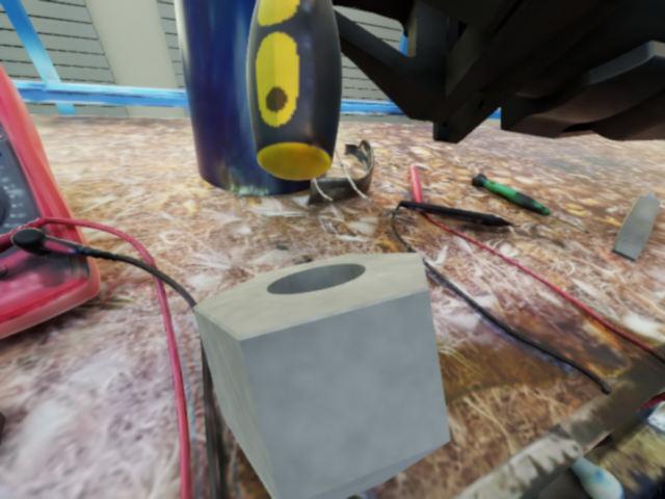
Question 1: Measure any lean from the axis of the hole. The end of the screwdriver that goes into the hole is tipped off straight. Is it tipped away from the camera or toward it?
toward
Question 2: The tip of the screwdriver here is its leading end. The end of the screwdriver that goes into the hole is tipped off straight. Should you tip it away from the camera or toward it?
away
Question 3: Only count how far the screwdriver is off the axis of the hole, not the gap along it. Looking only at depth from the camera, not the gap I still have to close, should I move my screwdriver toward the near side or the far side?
Toward the near side.
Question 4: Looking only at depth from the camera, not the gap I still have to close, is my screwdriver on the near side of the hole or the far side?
It's on the far side.
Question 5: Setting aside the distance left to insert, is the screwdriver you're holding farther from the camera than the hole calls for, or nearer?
Farther
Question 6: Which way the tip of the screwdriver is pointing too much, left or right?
It points too much to the left.
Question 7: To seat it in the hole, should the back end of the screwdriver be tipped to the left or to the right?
left
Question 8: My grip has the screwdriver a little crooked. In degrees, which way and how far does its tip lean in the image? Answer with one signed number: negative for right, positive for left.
11°
